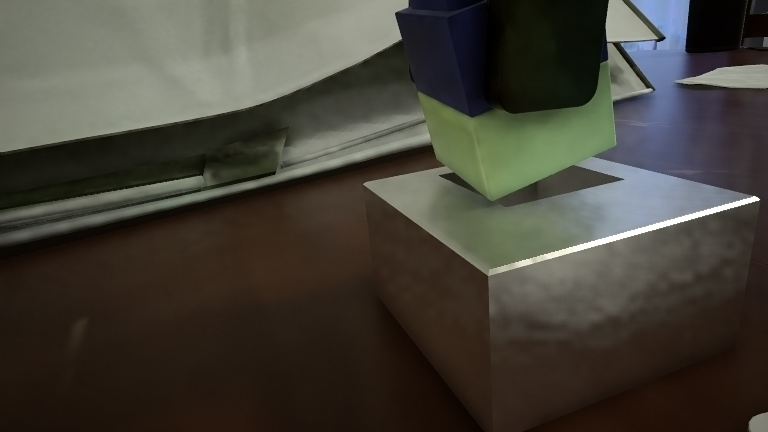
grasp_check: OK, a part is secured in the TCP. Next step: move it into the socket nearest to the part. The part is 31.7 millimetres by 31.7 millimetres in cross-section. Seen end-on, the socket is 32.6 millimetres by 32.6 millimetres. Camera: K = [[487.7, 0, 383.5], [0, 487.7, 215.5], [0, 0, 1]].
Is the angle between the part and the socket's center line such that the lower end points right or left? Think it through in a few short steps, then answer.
Lower end at (517, 153)
10 mm back along its center line: (510, 116)
If it were straight, that would be at (517, 112)
The difference has a component of 7.0 px left
At about 4.33 px/mm, that's 7.0 / 4.33 = 1.6 mm
Its upper end leans asin(1.6 / 10) = 9° that way, so its lower end points right
=> right

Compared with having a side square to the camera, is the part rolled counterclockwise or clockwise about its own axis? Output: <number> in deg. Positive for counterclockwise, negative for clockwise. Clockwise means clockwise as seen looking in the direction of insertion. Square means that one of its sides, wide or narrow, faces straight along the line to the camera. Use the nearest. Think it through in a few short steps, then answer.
Across its lower end, its midline runs from (460, 178) to (573, 129)
Square to the camera, that would run from (454, 167) to (585, 138)
So it's rolled about 26° counterclockwise
=> 26

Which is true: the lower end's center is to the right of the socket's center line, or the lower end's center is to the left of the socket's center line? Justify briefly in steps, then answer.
Lower end at (517, 153), socket at (524, 177)
Gap along the axis ≈ 6.4 mm
Pushed straight in, it lands at (518, 178)
Its miss has a component of 6.4 px left
Scale that way ≈ 4.11 px/mm
Offset = 6.4 / 4.11 = 1.6 mm
=> left

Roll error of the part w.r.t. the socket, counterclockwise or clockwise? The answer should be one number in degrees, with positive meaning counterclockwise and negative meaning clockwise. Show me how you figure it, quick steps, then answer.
Across its lower end, its midline runs from (460, 178) to (573, 129)
Matched to the socket, that would run from (463, 180) to (569, 127)
So it's rolled about 5° clockwise
=> -5

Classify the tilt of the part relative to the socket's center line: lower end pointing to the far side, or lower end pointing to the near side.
far side

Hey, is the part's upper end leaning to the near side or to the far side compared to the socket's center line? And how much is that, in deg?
12° to the near side
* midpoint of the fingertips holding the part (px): (487, 96)
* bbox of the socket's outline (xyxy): [437, 155, 625, 207]
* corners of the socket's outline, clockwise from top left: (437, 175), (537, 155), (625, 179), (506, 207)
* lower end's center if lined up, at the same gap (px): (524, 152)
